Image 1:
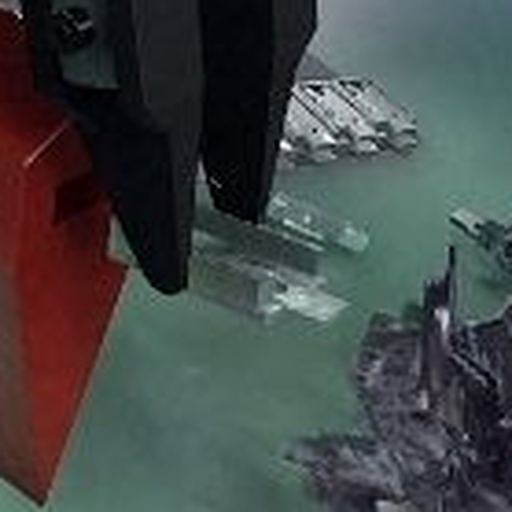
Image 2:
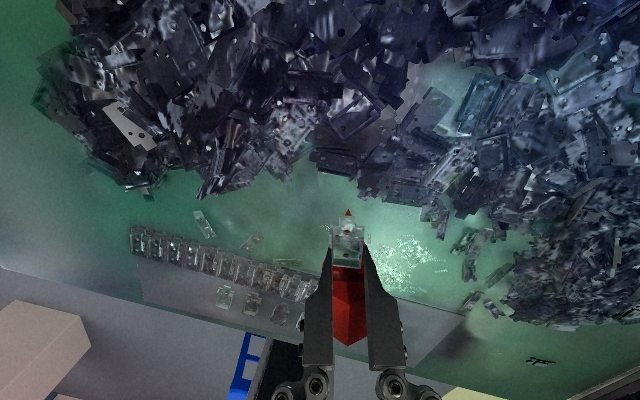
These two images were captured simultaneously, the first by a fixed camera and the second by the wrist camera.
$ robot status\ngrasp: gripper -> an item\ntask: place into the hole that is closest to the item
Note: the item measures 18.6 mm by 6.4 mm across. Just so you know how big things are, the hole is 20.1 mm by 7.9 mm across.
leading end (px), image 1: [142, 222]
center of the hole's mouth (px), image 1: [96, 187]
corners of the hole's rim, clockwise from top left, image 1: [57, 185], [138, 149], [131, 188], [51, 226]
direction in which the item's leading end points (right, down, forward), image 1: [-0.83, -0.39, 0.40]
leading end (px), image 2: [345, 263]
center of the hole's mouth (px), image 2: [349, 276]
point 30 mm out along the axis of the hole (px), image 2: [350, 239]
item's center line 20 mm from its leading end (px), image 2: [346, 242]
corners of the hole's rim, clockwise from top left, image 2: [333, 271], [365, 272], [365, 282], [332, 281]
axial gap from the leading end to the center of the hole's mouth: 0.9 cm
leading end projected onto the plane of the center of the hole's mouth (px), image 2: [345, 273]
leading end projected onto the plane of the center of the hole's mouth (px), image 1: [102, 197]
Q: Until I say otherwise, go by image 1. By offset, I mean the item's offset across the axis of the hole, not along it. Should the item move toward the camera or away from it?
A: toward
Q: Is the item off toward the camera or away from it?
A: away
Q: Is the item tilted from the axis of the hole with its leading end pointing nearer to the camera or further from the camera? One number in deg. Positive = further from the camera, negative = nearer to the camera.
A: +6
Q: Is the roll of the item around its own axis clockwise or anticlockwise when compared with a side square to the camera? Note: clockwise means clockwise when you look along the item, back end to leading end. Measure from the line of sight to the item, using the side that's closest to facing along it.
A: anticlockwise
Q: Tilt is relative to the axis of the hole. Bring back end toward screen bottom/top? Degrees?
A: Toward screen bottom, 8°
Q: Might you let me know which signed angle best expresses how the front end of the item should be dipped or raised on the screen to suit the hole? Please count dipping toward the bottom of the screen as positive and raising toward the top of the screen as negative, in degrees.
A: -8°
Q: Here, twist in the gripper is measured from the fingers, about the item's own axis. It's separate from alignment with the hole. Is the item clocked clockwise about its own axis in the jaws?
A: yes
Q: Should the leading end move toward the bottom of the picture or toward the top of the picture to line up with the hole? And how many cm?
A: 0.1 cm up
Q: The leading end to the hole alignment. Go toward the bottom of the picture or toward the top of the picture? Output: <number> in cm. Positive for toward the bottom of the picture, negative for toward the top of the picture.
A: -0.1
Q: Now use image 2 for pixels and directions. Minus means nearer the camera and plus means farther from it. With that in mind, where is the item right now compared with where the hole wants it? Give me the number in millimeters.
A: +3 mm
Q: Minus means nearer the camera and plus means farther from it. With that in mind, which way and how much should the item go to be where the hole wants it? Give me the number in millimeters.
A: -3 mm
